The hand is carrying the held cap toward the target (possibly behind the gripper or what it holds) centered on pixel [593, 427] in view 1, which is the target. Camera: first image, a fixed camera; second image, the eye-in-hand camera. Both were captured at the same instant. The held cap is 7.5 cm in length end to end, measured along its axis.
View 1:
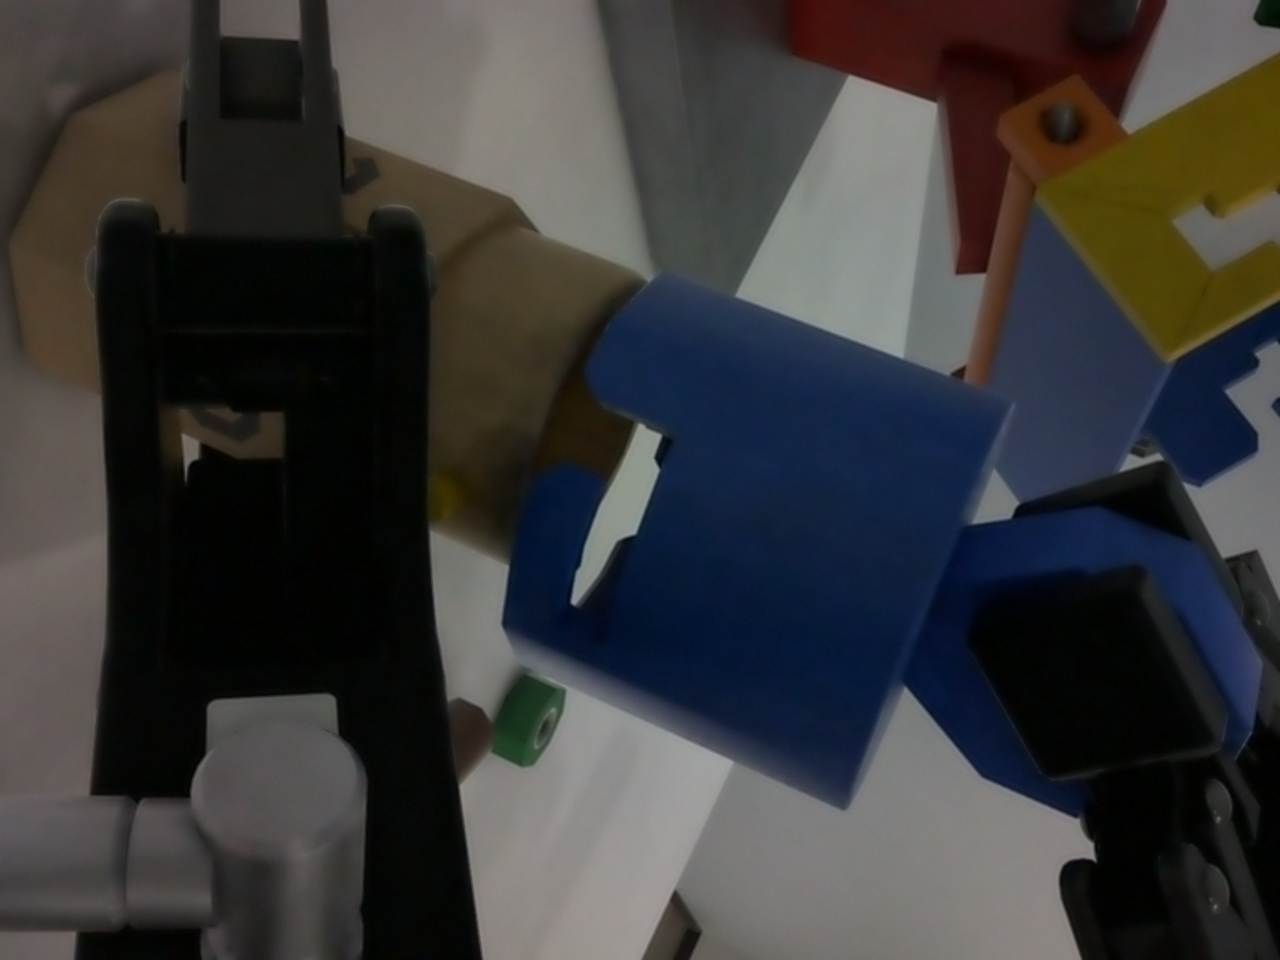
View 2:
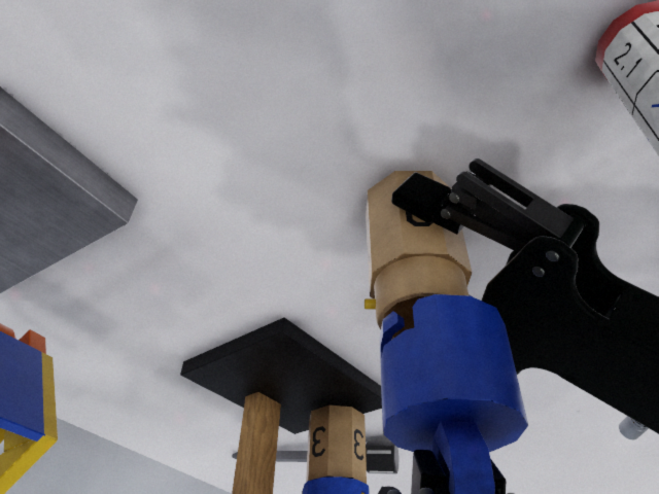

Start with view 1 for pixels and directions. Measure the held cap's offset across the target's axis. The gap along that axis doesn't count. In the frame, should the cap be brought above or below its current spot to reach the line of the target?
Above

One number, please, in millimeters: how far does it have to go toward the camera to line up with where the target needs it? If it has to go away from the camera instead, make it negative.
-4.9 mm
